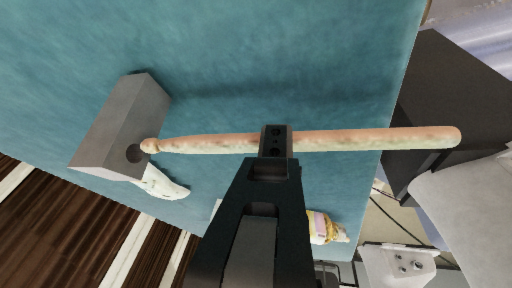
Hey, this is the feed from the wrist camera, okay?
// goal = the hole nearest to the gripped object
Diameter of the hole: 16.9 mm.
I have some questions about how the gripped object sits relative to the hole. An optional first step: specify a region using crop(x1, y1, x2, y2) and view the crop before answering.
crop(110, 100, 220, 210)
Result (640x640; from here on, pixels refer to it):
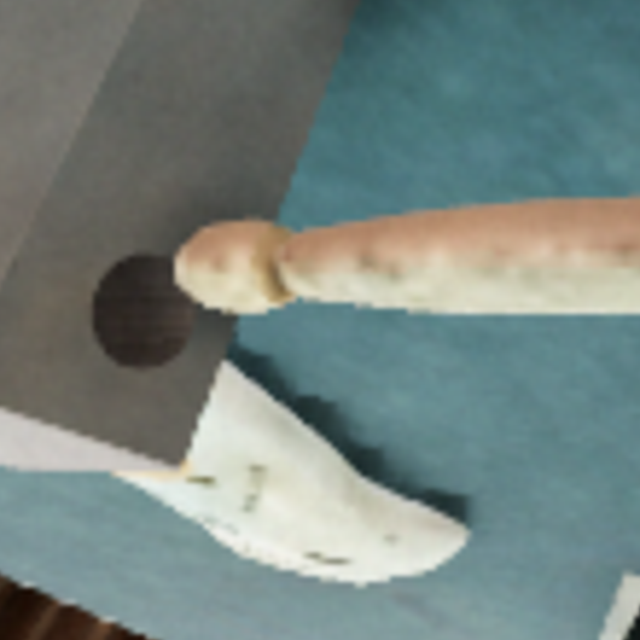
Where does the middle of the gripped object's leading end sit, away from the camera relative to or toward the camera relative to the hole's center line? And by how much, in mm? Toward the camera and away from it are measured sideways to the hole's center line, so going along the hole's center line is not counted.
away, 4.1 mm
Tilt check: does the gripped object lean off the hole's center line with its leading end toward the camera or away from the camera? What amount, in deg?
toward, 5°
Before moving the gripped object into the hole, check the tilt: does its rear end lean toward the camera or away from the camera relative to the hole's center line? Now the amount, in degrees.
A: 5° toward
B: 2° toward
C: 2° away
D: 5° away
D
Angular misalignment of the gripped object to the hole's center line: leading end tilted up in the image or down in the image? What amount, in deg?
0°
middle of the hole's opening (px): [146, 311]
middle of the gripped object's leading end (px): [182, 268]
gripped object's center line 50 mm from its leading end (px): [498, 258]
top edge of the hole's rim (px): [146, 252]
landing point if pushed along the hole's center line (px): [171, 268]
